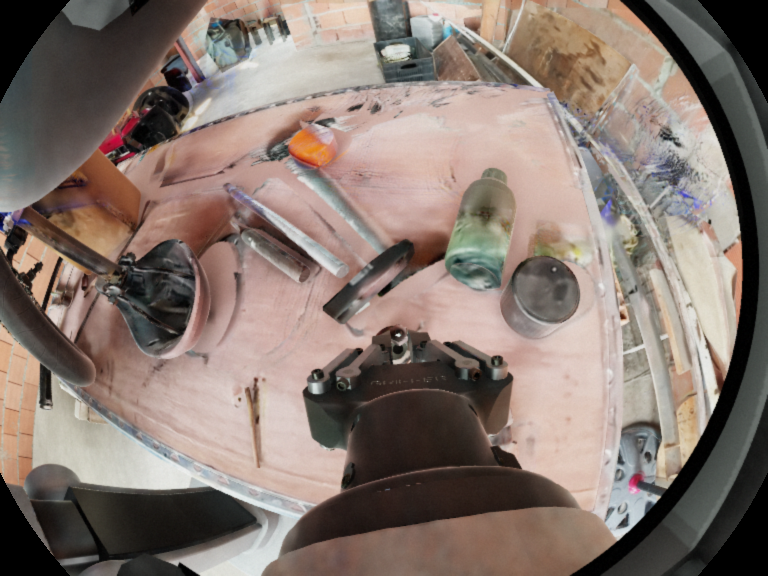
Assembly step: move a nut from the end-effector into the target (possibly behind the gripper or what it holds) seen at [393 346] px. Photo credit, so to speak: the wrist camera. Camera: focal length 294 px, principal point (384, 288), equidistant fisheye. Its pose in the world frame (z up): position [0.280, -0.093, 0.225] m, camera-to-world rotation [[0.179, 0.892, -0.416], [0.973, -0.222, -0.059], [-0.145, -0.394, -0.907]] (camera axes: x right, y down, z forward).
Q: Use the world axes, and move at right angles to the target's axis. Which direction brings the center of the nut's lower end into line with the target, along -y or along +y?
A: -y
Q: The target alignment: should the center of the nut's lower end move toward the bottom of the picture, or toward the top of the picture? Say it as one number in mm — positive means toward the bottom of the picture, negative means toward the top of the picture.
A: +3.2
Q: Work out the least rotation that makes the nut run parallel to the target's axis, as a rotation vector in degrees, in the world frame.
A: [7, 7, 0]
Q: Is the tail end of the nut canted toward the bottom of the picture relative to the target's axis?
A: no
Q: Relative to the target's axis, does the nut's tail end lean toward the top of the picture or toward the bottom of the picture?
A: up
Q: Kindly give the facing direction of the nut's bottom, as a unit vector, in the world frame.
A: [0.13, -0.12, -0.98]
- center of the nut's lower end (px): (398, 337)
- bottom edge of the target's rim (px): (393, 360)
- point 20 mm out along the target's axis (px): (390, 340)
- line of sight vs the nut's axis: 22°
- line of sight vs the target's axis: 14°
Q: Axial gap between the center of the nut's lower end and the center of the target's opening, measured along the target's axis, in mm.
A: Unclear from nearly end-on: about 8 to 34 mm. A side view would settle it.
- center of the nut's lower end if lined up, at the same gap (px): (390, 341)
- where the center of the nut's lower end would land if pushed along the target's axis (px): (400, 342)
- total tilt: 10°
